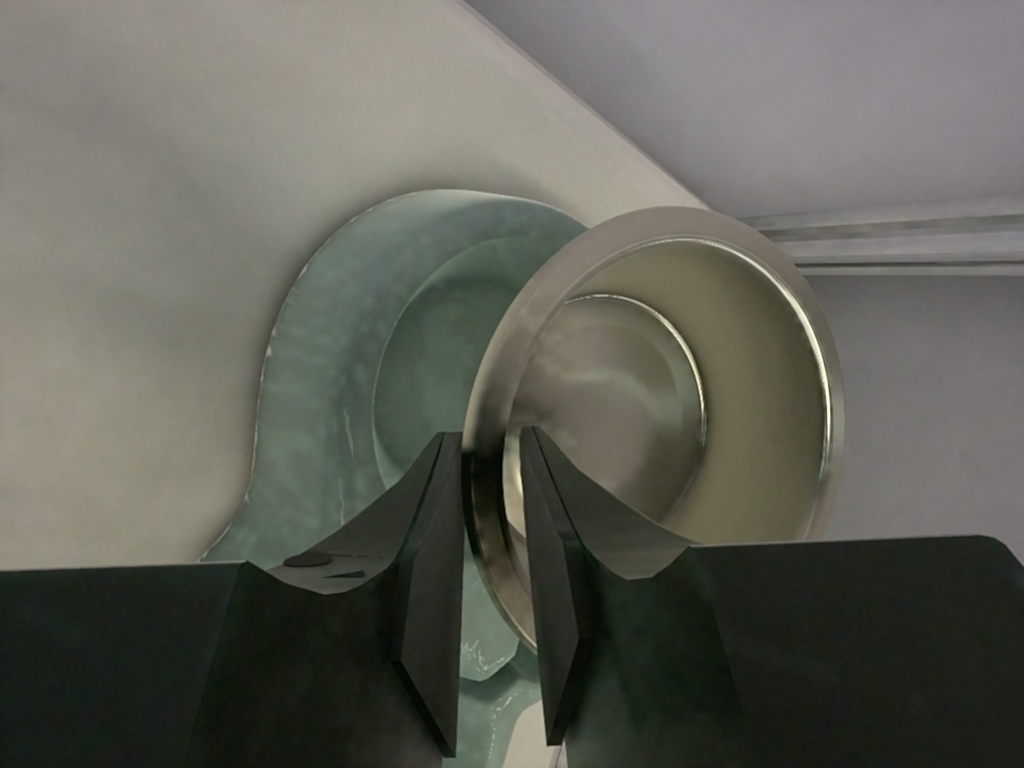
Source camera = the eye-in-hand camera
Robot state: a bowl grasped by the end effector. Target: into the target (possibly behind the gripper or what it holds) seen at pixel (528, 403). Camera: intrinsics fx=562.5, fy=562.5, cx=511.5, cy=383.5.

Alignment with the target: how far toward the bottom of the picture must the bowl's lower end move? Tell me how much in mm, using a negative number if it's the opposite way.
-1.5
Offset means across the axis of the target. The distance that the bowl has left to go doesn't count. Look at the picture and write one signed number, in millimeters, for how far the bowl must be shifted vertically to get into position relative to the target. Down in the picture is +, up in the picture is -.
-1.5 mm
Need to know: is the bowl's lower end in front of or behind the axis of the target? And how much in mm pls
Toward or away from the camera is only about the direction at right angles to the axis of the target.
Behind, 9.6 mm
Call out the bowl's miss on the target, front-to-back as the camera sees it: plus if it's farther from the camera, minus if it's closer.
+9.6 mm
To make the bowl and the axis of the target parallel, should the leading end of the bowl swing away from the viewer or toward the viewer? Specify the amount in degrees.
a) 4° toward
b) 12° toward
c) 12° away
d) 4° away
b
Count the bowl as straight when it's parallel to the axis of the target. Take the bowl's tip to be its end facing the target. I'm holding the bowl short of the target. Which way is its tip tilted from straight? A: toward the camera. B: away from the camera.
B
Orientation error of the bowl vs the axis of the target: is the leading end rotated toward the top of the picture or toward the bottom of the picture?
Down
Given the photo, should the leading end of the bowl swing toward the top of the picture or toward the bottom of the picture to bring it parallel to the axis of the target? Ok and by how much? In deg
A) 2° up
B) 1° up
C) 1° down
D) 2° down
A
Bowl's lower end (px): [601, 430]
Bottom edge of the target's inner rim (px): [479, 564]
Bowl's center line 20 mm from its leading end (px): [637, 439]
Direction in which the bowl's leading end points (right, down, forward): [-0.43, -0.07, 0.90]
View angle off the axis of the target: 40°
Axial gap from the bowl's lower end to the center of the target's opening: 29.9 mm
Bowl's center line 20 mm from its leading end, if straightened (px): [645, 444]
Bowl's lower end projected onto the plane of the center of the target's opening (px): [546, 413]
